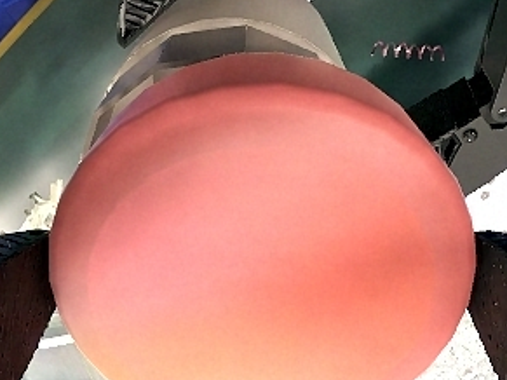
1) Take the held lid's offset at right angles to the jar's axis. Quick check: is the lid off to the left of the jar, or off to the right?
It's off to the right.

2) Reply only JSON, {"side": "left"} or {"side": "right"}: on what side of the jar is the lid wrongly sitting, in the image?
{"side": "right"}

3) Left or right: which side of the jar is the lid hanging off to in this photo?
right

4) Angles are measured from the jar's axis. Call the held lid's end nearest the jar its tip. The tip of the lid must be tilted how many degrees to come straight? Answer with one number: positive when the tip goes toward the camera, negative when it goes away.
+5°

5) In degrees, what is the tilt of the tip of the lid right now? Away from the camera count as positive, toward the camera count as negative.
+5°
